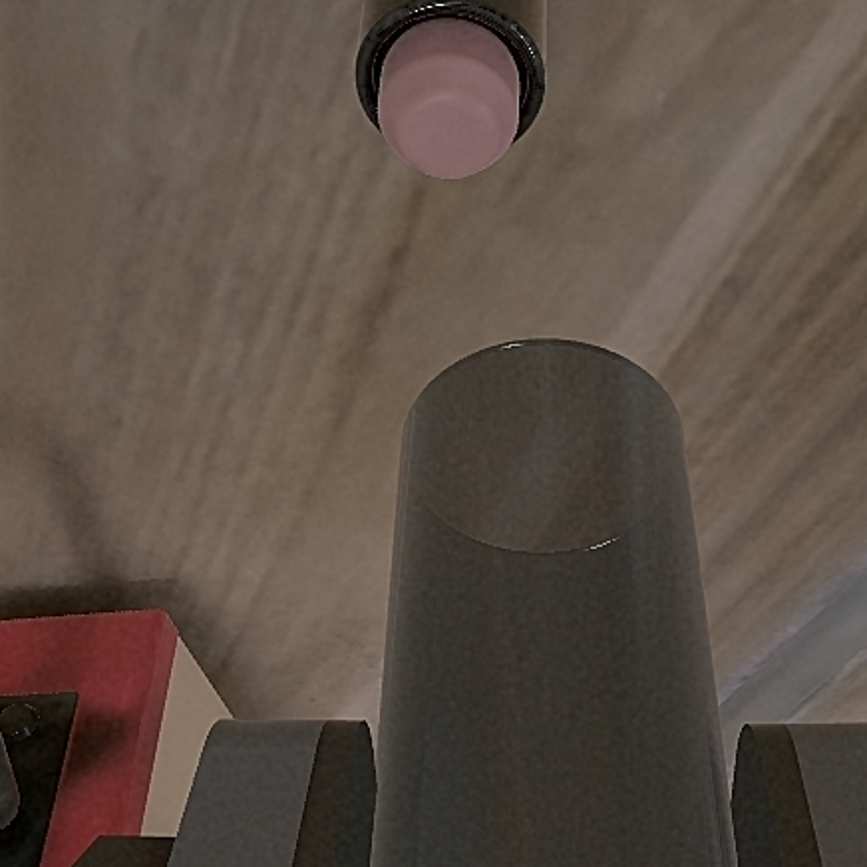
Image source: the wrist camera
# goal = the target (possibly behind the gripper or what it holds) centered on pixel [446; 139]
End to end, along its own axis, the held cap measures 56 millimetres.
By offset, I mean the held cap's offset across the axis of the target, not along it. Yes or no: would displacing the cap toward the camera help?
No
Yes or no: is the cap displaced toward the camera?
Yes
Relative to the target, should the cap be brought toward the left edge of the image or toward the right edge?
It should be brought toward the left edge.
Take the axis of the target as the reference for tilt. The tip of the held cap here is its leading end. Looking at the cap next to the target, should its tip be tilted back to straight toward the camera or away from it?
Its tip should be tilted back toward the camera.
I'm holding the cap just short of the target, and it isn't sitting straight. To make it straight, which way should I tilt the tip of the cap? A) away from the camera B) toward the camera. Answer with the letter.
B
